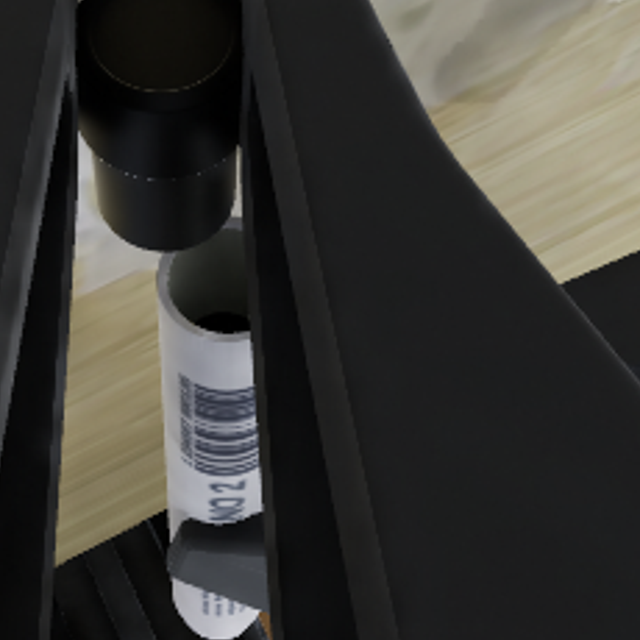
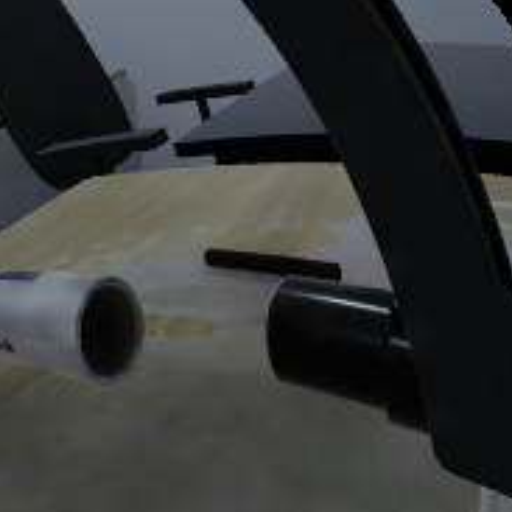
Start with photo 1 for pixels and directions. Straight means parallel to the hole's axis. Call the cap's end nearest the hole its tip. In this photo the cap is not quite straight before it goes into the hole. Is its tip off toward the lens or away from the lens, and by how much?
Away from the lens, 2°

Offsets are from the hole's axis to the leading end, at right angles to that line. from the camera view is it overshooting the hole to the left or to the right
to the left

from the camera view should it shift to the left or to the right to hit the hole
to the right

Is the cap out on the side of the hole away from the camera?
No

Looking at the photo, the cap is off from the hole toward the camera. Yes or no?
Yes
